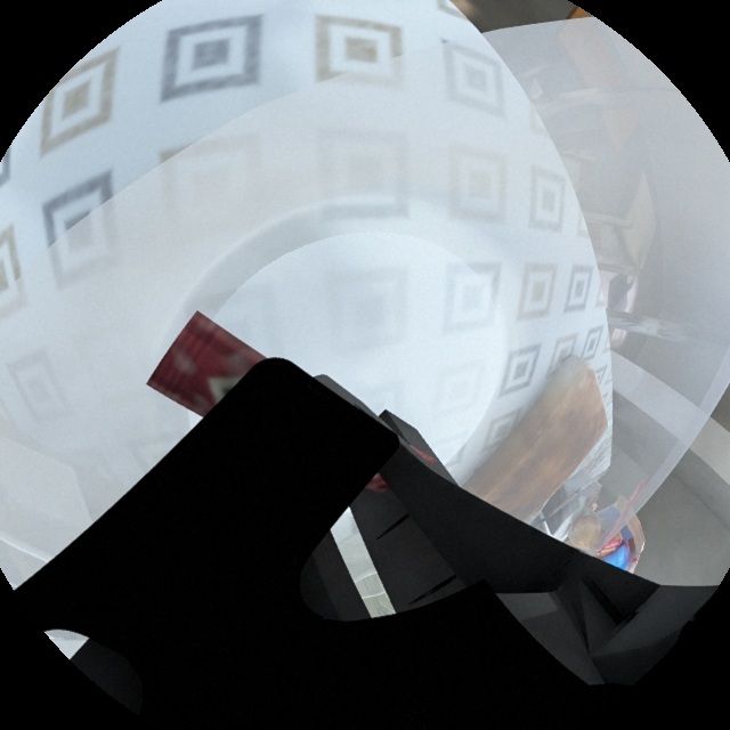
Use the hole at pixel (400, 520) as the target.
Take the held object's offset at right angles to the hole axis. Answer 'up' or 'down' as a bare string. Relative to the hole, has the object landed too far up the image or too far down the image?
up
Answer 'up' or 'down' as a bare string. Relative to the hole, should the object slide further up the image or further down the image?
down
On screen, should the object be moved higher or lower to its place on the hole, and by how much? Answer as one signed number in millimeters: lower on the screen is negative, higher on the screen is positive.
-16.4 mm
